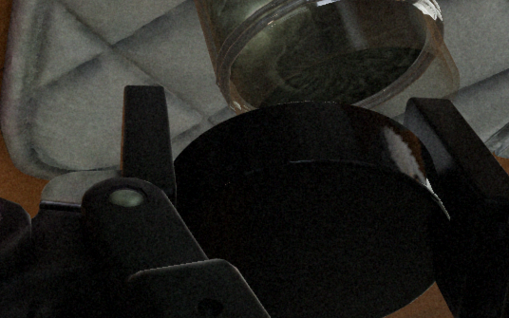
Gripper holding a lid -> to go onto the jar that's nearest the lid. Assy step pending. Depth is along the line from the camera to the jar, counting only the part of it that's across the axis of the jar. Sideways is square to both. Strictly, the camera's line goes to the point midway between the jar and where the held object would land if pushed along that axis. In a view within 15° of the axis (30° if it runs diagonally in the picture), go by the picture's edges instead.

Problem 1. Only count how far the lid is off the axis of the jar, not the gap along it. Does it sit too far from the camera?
No.
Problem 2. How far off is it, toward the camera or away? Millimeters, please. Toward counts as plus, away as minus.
+9.5 mm
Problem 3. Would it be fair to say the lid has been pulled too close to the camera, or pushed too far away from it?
pulled
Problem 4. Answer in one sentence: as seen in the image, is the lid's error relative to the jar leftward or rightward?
Its error is leftward.
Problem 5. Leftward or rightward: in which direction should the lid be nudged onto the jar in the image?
Rightward
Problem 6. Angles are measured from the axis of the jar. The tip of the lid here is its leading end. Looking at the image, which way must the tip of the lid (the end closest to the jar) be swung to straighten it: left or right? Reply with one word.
left
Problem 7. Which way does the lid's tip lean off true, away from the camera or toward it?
Away
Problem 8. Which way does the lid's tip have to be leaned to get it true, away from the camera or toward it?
Toward
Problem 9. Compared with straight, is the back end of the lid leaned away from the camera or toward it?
Toward the camera
